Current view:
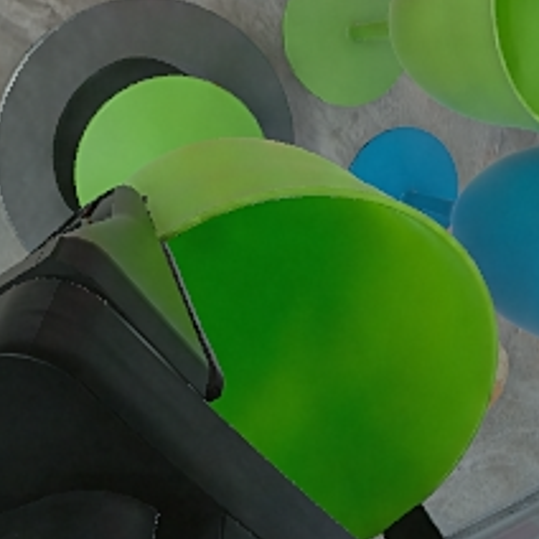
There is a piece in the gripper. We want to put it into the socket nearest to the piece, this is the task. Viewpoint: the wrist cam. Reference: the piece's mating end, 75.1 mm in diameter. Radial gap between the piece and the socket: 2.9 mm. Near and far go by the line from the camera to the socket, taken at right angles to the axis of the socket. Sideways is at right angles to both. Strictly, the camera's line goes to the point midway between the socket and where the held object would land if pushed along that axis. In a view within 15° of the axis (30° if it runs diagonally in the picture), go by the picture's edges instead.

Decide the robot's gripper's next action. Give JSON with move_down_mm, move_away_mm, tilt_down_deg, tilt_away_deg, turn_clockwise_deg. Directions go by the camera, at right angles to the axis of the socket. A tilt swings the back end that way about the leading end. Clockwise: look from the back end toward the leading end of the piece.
{"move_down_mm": -3.0, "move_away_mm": -5.5, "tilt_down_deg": -10, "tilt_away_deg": 4, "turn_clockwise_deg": 0}
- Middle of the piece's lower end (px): x=173, y=172
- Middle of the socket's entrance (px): x=150, y=153
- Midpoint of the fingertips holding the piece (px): x=236, y=347
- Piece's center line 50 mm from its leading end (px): x=192, y=212
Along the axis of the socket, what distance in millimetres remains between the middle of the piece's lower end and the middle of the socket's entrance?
Unclear when looking along the axis: roughly 0 to 30 mm. A side view would help.
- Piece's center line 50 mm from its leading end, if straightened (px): x=214, y=192
